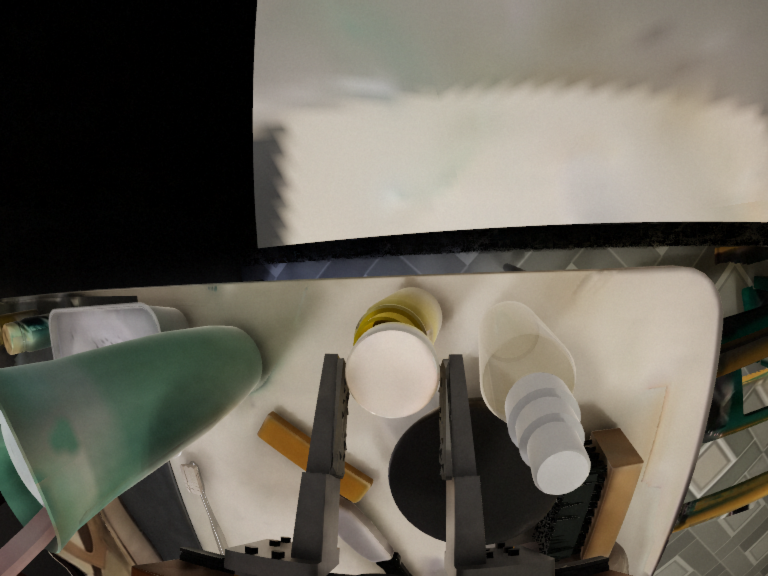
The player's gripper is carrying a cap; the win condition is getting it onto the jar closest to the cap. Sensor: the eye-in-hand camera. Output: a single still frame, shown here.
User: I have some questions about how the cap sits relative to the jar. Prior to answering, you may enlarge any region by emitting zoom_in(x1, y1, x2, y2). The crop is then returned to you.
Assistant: zoom_in(300, 270, 490, 460)
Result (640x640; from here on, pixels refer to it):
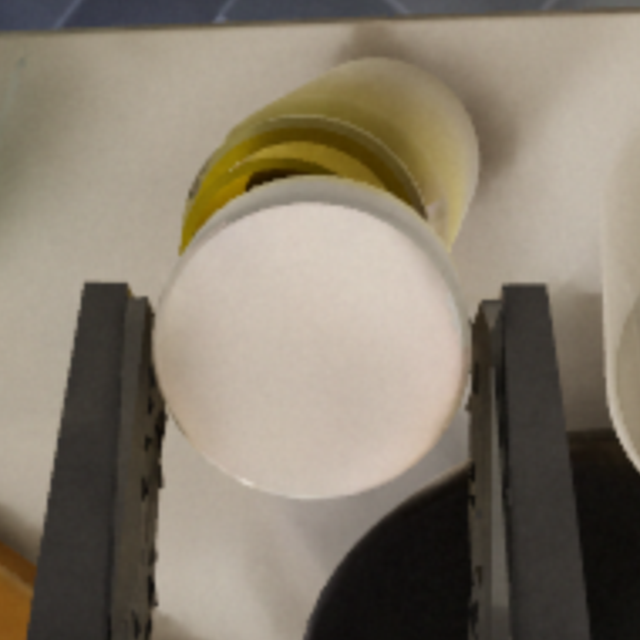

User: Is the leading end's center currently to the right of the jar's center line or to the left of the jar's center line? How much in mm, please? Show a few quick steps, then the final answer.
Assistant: Leading end at [317, 321], jar at [283, 264]
Gap along the axis ≈ 16.1 mm
Pushed straight on, it lands at [345, 280]
Its miss has a component of 61.9 px to the right
Scale that way ≈ 8.32 px/mm
Offset = 61.9 / 8.32 = 7.4 mm
Answer: 7.4 mm right

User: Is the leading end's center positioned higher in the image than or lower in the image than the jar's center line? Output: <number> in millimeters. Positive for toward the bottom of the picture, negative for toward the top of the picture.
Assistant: 1.5

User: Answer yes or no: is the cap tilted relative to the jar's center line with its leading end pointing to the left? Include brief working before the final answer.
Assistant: Leading end at [317, 321]
10 mm back along its center line: [312, 343]
If it were straight, that would be at [296, 351]
The difference has a component of 15.6 px to the right
At about 10.0 px/mm, that's 15.6 / 10.0 = 1.6 mm
Its tail end leans asin(1.6 / 10) = 9° that way, so its leading end points to the left
Answer: yes

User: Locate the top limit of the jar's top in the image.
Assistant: [283, 156]

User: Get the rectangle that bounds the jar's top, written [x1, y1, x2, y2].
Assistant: [179, 157, 391, 366]

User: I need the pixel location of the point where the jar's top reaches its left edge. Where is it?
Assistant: [178, 257]

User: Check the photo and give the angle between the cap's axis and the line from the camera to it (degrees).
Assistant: 13

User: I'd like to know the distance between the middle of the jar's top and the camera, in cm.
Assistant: 15.2 cm

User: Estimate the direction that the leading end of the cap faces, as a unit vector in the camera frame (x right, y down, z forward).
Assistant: [0.07, -0.02, 1.00]
